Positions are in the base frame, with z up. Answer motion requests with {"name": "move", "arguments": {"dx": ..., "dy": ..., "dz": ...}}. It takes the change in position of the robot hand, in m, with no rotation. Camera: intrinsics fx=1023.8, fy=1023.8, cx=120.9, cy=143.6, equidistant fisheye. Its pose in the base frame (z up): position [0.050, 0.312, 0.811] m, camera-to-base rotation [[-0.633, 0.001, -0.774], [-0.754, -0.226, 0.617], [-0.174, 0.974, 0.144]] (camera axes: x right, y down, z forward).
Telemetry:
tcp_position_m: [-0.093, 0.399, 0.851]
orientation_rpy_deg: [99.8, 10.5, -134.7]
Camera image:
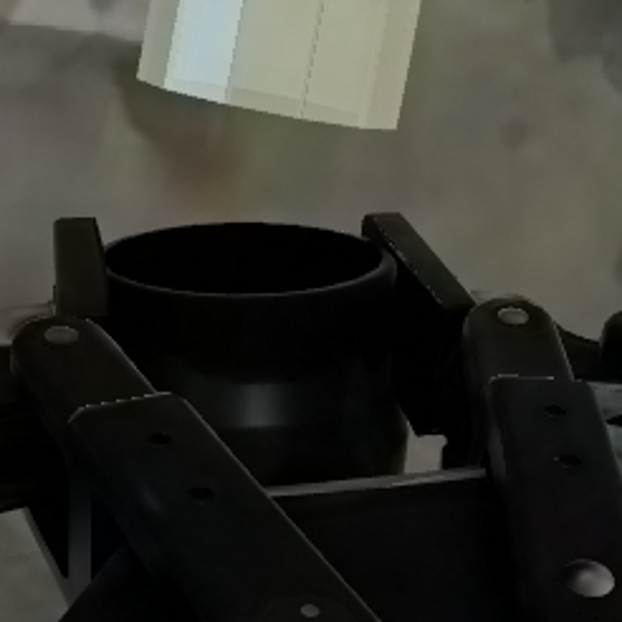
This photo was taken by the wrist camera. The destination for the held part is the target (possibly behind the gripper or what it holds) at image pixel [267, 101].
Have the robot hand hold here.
{"name": "move", "arguments": {"dx": 0.000, "dy": 0.000, "dz": 0.000}}
